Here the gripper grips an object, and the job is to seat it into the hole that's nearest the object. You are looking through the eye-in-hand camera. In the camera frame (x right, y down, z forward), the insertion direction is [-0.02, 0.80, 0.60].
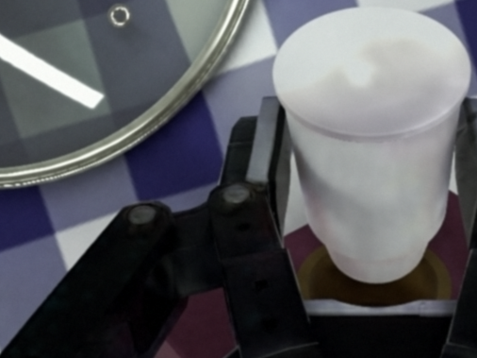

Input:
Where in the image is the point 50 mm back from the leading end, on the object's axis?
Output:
(373, 128)
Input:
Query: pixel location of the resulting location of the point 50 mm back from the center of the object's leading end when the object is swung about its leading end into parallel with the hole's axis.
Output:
(379, 103)
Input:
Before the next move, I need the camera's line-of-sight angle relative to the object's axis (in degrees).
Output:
36°
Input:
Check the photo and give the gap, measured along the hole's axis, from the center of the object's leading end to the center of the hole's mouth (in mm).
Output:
16 mm
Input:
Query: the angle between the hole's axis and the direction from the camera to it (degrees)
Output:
46°
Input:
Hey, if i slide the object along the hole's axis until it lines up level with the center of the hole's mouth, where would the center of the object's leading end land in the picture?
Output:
(376, 284)
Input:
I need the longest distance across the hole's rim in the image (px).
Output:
131 px
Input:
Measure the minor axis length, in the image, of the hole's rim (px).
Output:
93 px
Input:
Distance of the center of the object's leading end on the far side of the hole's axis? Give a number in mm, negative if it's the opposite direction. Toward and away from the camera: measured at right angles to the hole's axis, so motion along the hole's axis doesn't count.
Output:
-1
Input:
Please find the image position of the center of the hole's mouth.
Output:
(373, 283)
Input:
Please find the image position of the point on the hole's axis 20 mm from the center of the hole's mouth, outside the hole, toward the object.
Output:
(373, 234)
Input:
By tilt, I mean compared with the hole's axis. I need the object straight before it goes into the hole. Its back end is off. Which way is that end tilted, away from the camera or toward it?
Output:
Toward the camera.
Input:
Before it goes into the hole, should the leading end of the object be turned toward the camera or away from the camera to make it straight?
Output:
toward
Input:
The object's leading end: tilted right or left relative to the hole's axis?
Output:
Right
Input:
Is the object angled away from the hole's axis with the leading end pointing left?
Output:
No
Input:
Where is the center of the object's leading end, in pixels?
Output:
(376, 246)
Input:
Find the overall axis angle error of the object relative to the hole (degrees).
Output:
12°
